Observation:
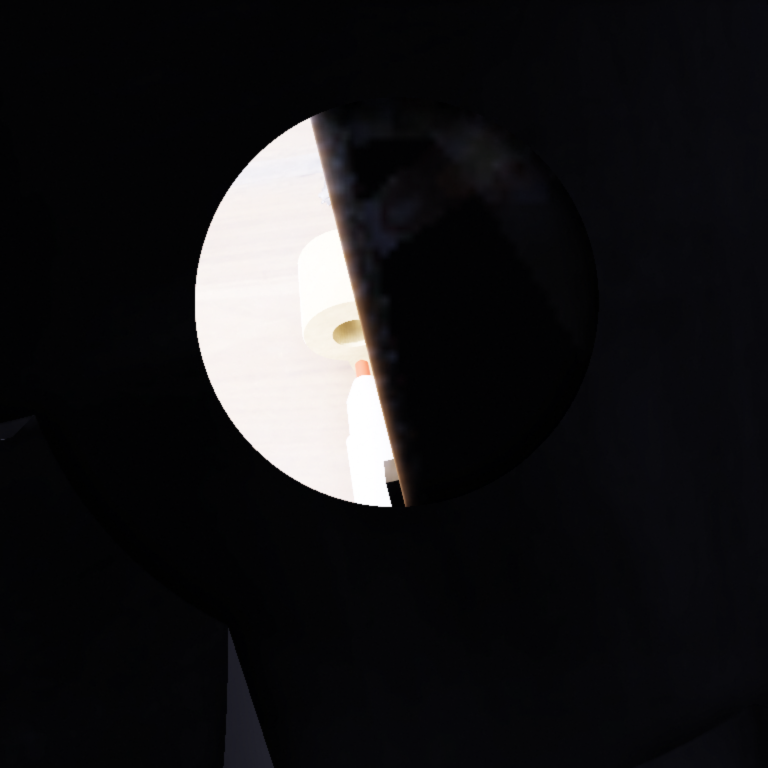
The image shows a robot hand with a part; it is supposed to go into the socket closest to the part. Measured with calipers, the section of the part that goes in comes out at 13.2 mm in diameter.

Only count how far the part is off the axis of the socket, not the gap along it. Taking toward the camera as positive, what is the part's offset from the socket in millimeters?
-10 mm
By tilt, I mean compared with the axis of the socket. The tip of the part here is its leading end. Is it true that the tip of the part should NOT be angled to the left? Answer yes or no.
yes
